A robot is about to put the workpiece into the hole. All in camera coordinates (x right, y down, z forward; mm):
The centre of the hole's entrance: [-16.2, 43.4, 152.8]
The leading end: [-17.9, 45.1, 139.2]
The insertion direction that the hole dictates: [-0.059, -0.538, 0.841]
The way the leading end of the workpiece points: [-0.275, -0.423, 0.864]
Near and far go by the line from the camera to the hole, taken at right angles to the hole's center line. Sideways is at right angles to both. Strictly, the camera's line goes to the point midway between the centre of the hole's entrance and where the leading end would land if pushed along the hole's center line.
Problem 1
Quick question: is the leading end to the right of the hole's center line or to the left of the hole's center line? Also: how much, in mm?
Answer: 3 mm left
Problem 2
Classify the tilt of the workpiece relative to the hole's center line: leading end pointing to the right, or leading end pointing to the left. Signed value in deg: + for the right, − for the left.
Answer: -12
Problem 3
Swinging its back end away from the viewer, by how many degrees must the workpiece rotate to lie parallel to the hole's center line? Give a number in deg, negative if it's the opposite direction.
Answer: 8
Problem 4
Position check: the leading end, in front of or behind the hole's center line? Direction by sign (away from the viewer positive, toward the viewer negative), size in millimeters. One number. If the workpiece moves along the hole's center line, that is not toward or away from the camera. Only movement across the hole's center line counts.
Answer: -6
